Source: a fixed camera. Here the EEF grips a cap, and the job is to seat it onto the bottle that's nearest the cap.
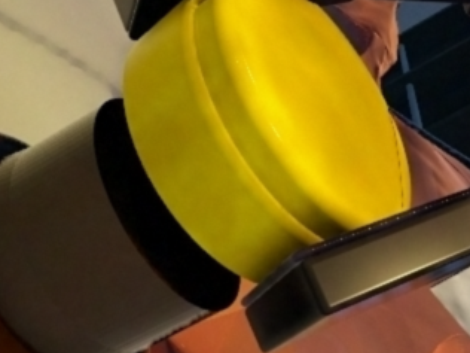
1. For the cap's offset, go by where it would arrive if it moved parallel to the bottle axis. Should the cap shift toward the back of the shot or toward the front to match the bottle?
Toward the front

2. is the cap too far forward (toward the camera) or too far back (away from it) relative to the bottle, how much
too far back, 2.6 mm

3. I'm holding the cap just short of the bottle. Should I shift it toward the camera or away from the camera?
I should shift it toward the camera.

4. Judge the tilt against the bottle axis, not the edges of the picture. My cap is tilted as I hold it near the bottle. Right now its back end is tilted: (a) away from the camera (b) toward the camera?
b

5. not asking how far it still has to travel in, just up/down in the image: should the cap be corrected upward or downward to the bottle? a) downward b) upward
a

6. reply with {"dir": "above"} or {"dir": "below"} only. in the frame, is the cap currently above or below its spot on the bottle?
{"dir": "above"}
